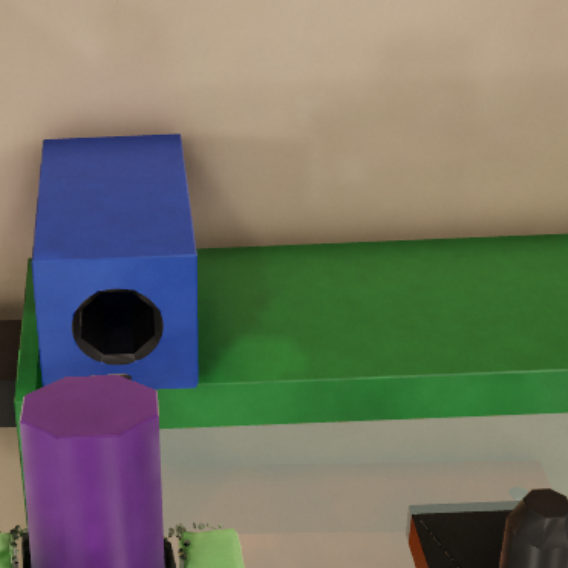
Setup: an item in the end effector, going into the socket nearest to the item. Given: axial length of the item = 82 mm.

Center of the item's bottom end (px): (110, 389)
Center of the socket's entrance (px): (117, 327)
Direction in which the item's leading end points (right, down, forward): [0.00, -0.34, 0.94]
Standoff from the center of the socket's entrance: 4 mm
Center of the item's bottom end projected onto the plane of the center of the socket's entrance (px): (109, 374)
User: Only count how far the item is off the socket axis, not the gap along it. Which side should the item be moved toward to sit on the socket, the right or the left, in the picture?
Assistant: right
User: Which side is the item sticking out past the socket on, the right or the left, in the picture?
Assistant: left
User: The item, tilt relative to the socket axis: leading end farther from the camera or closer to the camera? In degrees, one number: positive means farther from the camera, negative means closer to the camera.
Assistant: 11
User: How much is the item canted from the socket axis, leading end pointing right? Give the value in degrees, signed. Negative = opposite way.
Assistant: 1
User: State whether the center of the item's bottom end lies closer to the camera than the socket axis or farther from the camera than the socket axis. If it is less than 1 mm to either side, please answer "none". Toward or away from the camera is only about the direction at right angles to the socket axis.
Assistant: Farther
